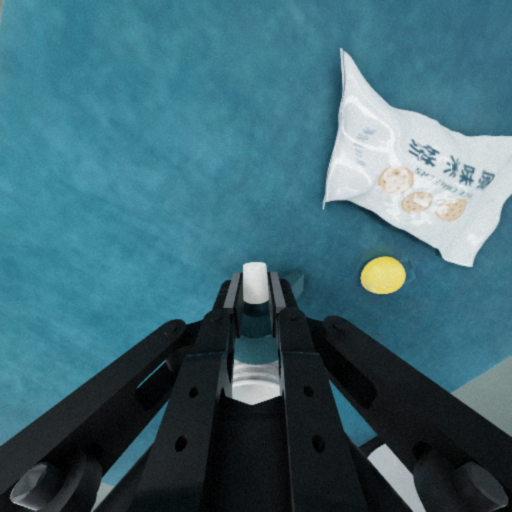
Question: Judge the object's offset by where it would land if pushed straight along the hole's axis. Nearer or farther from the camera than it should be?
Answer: nearer
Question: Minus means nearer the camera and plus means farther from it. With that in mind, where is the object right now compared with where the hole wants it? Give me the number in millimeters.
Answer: -10.6 mm
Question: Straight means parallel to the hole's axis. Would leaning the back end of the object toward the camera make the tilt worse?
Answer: No
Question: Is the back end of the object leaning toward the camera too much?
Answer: No
